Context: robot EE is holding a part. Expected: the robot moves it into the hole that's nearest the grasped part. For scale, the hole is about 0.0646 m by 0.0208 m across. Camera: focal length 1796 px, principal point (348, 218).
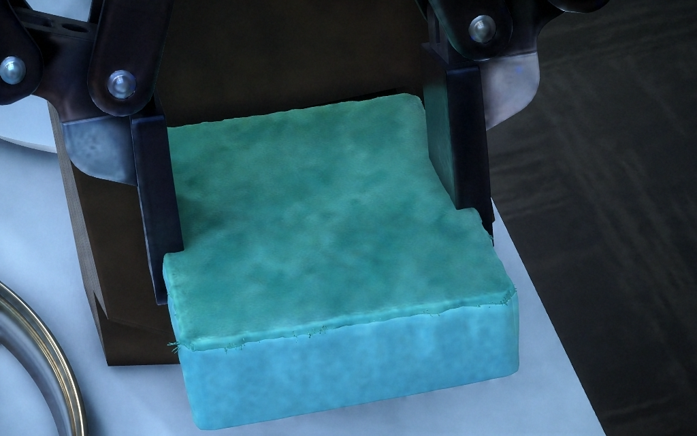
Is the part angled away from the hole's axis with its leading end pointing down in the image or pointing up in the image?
up
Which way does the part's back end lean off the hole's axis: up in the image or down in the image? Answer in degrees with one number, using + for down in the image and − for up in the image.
21
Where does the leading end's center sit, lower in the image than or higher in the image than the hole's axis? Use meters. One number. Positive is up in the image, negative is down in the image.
0.0038
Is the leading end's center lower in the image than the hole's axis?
no
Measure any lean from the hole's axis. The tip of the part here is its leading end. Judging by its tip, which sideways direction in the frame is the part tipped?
Right
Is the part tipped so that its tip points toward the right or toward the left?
Its tip points toward the right.
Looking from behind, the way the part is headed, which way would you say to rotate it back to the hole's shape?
Counterclockwise.
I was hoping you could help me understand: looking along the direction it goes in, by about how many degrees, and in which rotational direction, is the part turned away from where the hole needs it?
3° clockwise
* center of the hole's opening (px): (282, 156)
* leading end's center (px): (279, 142)
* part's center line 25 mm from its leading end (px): (300, 201)
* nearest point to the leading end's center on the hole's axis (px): (287, 159)
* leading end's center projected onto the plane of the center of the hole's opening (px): (275, 139)
